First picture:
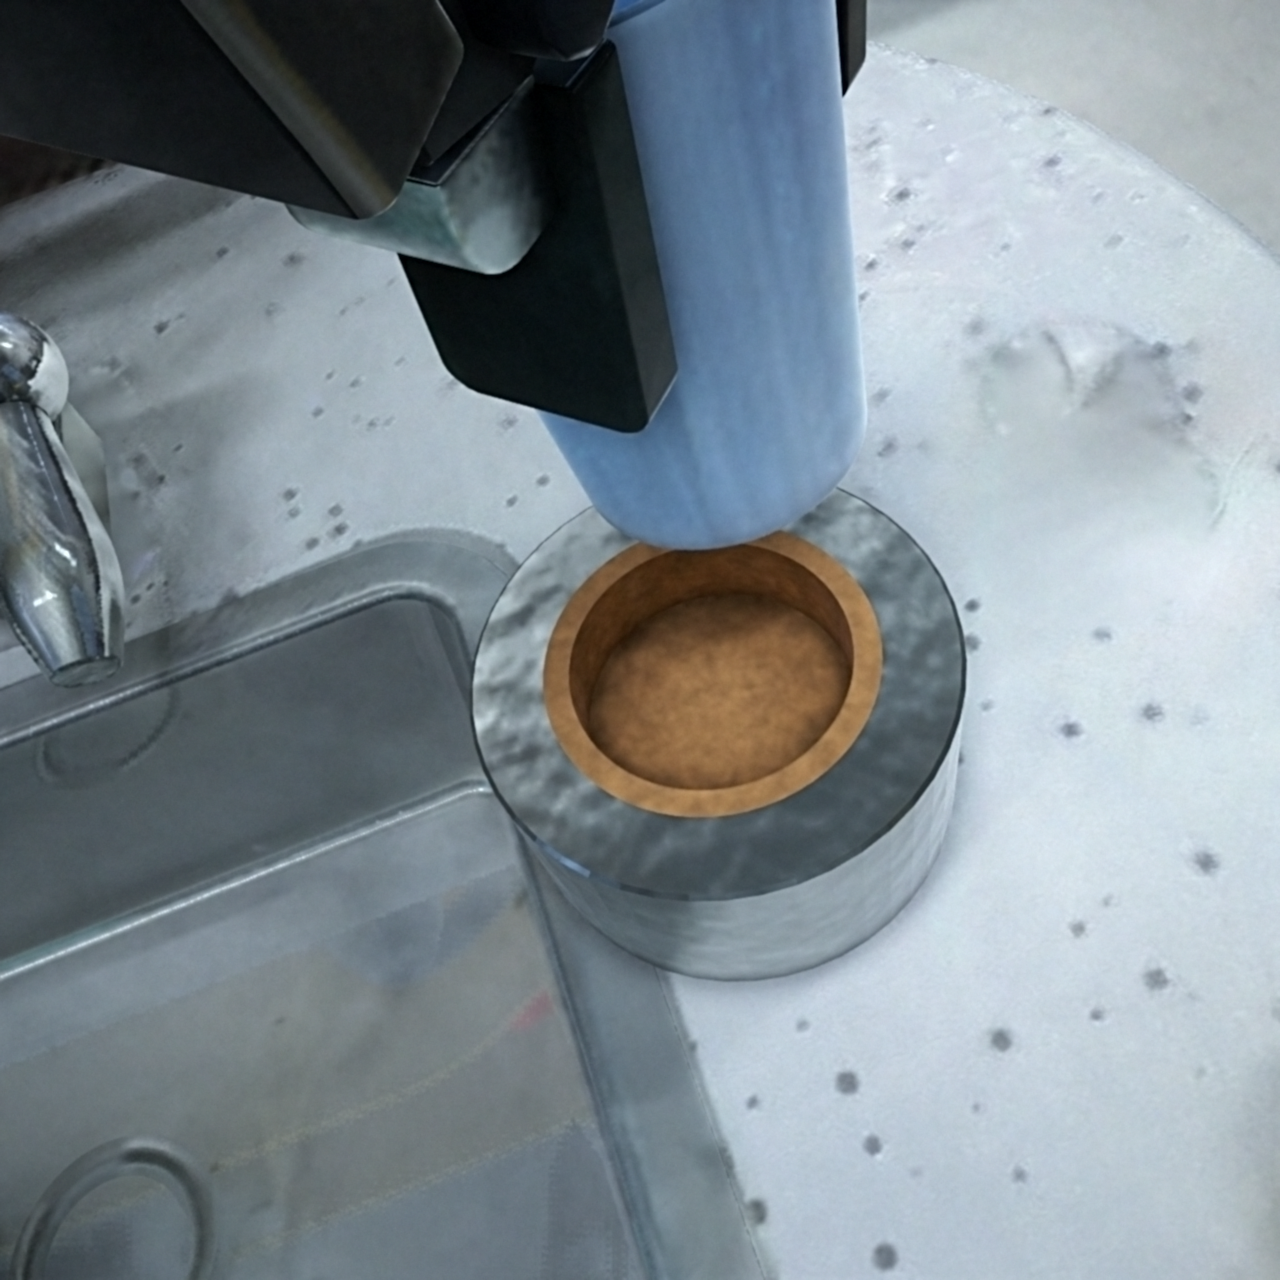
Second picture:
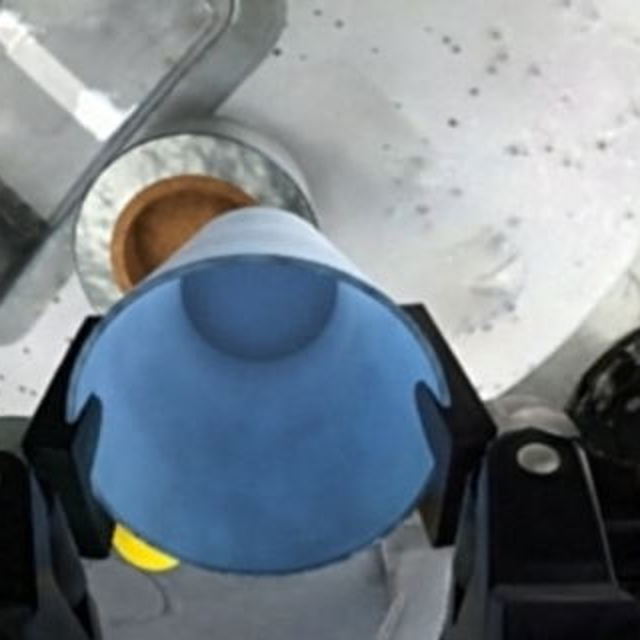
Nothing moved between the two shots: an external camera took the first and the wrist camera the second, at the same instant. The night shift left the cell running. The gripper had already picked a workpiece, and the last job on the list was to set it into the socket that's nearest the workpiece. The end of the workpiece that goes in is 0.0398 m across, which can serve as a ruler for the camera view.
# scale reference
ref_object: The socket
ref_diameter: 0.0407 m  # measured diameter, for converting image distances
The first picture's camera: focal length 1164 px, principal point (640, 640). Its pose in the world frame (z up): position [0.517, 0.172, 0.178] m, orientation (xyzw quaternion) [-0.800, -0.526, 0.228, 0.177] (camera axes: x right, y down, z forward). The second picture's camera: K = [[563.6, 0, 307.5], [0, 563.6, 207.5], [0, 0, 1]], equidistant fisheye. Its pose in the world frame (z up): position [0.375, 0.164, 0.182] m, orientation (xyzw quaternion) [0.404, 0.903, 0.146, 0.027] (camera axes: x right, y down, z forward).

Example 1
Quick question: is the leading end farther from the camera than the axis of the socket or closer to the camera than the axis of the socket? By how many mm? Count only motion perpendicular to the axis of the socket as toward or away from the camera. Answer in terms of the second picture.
closer, 6.8 mm

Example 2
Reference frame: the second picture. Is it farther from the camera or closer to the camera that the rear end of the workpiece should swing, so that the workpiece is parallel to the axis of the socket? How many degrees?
farther, 8 deg
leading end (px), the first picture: (722, 441)
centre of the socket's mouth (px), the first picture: (708, 658)
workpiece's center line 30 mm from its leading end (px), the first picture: (660, 253)
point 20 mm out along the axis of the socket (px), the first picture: (688, 578)
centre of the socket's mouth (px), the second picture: (194, 259)
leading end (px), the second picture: (259, 286)
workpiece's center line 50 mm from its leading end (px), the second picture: (258, 384)
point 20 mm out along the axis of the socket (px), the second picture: (184, 290)
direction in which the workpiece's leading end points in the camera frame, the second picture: [-0.08, -0.16, 0.98]
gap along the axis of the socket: 25.2 mm
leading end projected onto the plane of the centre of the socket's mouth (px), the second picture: (260, 248)
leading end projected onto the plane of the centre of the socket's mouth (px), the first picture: (742, 553)

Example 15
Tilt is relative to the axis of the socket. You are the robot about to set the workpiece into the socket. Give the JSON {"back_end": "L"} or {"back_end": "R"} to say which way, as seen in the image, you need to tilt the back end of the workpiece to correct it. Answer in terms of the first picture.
{"back_end": "R"}
